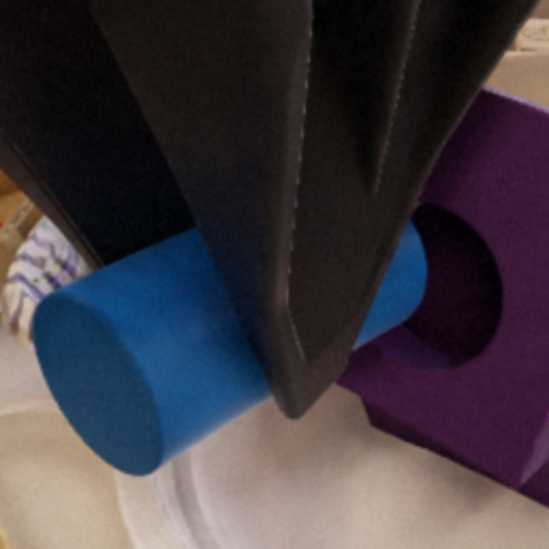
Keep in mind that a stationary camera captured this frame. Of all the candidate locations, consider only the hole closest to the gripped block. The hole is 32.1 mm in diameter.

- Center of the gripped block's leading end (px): [359, 253]
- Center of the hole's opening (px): [420, 287]
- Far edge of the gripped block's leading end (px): [306, 268]
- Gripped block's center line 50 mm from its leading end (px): [141, 360]
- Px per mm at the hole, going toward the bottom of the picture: 5.5
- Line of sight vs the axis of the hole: 29°
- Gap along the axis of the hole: 5.0 mm
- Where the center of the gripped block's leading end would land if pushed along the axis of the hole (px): [373, 250]
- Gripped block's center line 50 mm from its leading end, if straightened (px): [160, 306]
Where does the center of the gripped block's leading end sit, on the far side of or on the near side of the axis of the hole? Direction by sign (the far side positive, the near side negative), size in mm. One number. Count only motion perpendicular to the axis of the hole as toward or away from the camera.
+7.0
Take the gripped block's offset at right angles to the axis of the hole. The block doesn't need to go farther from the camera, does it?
No, it doesn't.
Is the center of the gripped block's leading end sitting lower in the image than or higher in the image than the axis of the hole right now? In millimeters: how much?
Higher, 9.0 mm
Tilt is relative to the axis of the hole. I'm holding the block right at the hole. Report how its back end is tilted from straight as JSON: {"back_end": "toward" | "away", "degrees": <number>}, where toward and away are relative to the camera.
{"back_end": "away", "degrees": 10}
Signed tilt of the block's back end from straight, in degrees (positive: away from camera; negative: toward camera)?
+10°
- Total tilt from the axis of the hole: 13°
